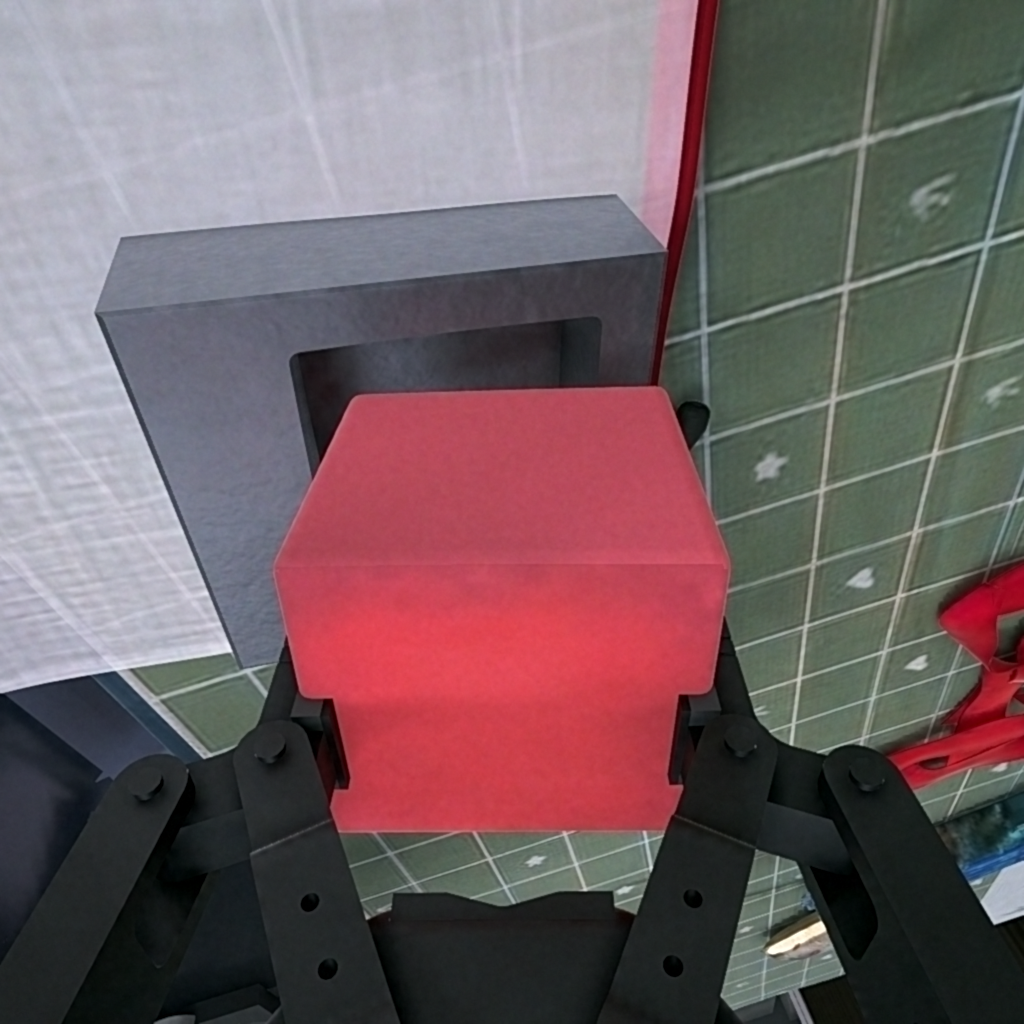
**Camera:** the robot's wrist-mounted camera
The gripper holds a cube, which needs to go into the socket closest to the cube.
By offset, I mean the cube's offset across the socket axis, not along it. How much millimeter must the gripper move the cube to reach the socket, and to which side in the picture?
8.4 mm to the left

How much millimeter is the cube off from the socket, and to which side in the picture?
8.4 mm to the right

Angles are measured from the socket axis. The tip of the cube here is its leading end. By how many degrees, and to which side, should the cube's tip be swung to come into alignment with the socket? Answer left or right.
11 degrees, left

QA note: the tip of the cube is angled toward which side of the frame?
Right

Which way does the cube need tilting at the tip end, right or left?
Left

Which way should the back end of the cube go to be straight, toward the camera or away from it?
Away from the camera, by 11°.

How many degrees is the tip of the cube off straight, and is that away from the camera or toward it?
11°, away from the camera
